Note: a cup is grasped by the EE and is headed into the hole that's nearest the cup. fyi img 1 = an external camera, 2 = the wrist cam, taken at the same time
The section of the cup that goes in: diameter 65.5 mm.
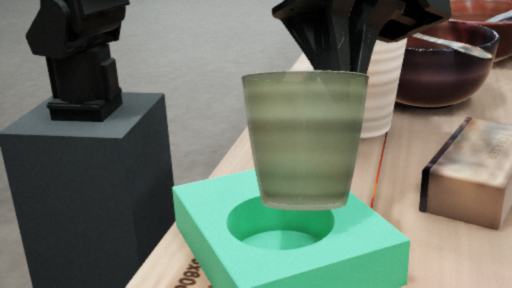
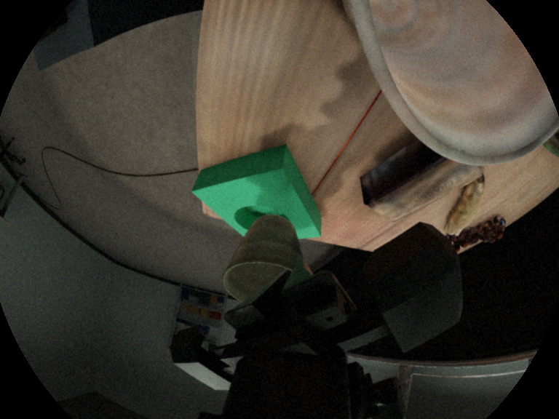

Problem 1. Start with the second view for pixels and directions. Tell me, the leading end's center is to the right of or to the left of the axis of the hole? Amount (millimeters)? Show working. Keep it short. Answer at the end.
Leading end at (273, 231), hole at (261, 221)
Gap along the axis ≈ 10.9 mm
Pushed straight in, it lands at (274, 223)
Its miss has a component of 12.5 px to the right
Scale that way ≈ 0.81 px/mm
Offset = 12.5 / 0.81 = 15.4 mm
=> 15.4 mm right
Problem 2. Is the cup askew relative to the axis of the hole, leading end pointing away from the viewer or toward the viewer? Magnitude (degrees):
23 deg away
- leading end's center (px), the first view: (304, 205)
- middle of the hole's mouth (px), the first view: (280, 219)
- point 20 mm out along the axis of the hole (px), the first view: (279, 192)
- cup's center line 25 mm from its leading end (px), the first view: (304, 166)
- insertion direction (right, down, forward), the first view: [0.04, 0.91, 0.40]
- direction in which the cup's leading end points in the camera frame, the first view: [0.00, 1.00, 0.02]
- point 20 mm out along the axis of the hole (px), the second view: (259, 236)
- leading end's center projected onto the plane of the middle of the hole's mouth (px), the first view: (304, 220)
